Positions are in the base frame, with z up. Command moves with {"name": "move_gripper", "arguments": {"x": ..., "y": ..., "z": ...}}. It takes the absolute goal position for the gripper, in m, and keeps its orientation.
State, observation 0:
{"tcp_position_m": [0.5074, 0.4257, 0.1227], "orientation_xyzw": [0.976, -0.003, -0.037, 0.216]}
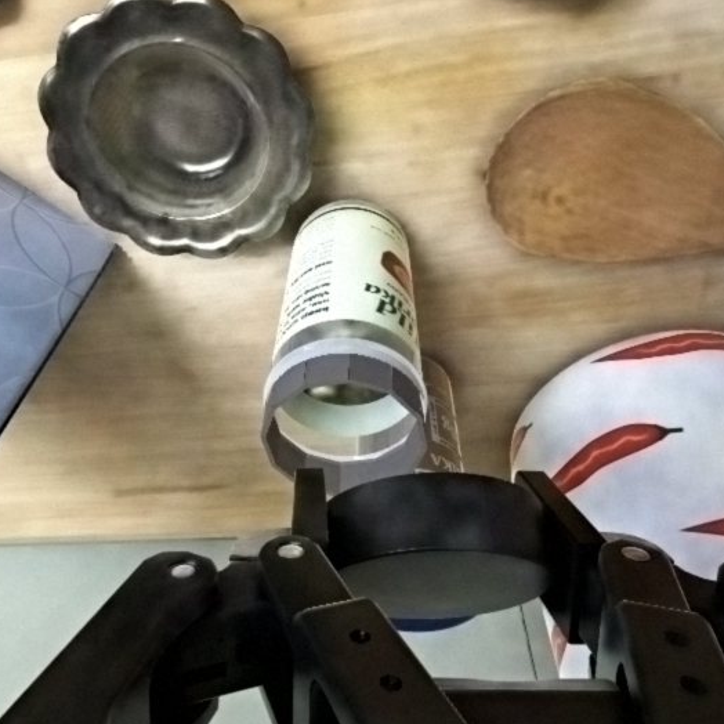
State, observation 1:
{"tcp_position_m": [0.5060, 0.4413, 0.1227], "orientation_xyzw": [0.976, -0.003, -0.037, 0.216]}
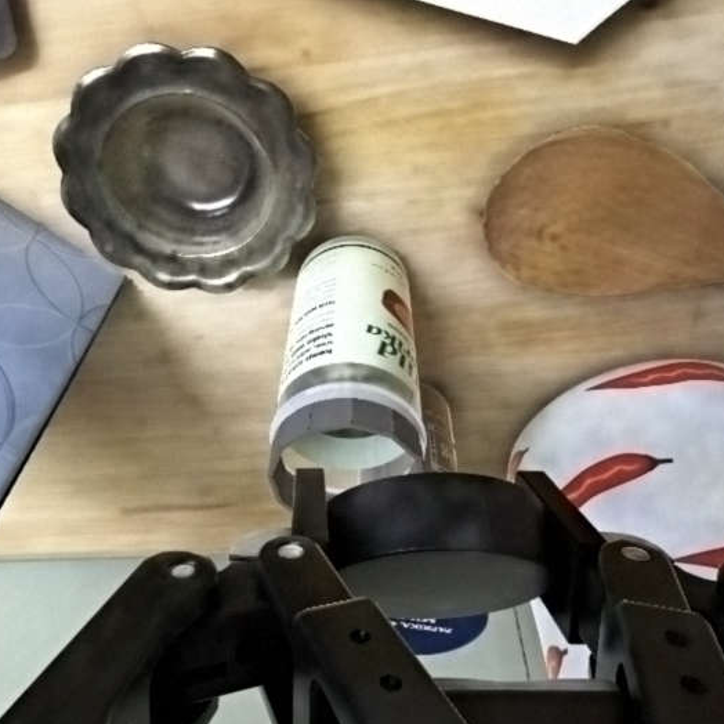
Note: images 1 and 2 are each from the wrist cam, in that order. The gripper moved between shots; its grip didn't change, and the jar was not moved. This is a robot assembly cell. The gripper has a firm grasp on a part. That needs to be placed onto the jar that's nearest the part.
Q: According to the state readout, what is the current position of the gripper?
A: [0.5060, 0.4413, 0.1227]
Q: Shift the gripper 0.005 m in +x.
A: {"name": "move_gripper", "arguments": {"x": 0.5110, "y": 0.4413, "z": 0.1227}}
